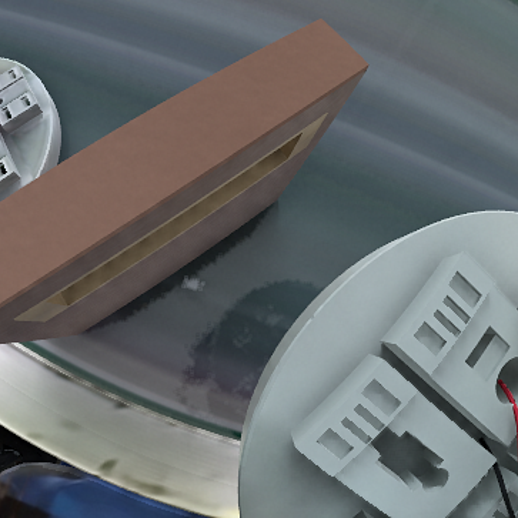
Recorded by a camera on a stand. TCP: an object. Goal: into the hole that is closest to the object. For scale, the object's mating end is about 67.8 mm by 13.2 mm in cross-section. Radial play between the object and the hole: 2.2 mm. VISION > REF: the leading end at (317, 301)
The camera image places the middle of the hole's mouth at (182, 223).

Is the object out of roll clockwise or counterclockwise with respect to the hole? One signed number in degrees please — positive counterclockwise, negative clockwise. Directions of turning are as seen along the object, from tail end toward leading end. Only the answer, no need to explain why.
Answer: 8
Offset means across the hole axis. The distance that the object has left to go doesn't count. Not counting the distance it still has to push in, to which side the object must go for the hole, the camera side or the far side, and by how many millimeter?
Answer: To the far side, 10.3 mm.
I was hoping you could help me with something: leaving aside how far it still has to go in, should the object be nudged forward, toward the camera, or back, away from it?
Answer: back
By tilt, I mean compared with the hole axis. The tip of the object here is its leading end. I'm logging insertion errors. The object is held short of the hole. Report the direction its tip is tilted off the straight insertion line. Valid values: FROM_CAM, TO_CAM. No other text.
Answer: FROM_CAM
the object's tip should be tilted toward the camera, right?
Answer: yes
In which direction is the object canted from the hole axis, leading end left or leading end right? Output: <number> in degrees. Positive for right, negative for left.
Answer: -8
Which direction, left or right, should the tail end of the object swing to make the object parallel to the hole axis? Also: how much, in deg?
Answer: Left, 8°
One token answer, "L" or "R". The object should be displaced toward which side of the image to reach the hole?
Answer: L
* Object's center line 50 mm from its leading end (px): (466, 434)
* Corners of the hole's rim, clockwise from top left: (43, 302), (305, 130), (288, 158), (68, 305)
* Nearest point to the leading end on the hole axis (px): (264, 332)
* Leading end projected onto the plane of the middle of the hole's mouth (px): (224, 180)
